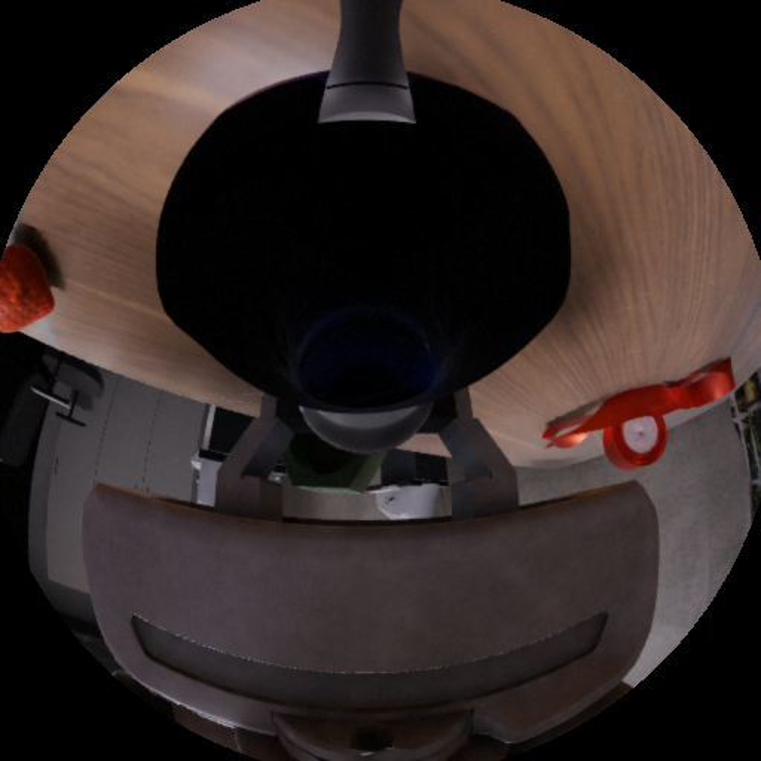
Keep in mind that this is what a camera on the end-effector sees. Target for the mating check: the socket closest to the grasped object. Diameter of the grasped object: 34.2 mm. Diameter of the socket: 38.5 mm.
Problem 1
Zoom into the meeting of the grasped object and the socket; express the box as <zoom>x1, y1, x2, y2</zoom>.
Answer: <zoom>240, 80, 630, 470</zoom>
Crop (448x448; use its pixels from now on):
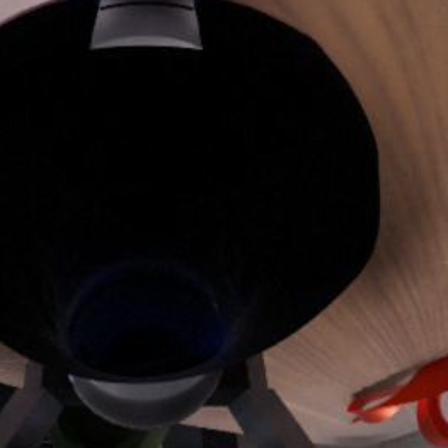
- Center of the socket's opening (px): x=95, y=411
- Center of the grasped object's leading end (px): x=145, y=381
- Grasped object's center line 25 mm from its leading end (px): x=145, y=370
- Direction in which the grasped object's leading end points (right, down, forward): [-0.05, 0.24, 0.97]
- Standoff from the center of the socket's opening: 21.8 mm
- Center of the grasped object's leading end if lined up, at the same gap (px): x=78, y=396
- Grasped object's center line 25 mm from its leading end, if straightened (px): x=131, y=352
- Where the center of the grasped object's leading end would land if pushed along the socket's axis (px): x=153, y=399

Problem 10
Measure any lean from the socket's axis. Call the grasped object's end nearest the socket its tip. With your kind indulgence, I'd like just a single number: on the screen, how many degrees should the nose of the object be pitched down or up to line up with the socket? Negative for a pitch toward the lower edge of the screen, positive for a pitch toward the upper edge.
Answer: -13°

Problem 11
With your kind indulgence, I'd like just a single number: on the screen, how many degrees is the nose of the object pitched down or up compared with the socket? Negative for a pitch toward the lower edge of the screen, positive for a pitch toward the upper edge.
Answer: +13°

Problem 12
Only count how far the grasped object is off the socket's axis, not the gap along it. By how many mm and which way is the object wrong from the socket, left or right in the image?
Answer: 26.8 mm right

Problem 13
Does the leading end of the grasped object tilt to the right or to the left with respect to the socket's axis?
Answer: Left

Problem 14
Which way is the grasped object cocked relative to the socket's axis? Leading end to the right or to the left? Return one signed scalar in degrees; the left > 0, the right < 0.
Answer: 10

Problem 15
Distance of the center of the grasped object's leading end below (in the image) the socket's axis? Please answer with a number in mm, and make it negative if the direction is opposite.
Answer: -5.1

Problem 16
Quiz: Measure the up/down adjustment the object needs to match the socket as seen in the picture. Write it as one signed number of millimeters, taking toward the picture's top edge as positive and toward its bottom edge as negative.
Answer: -5.1 mm
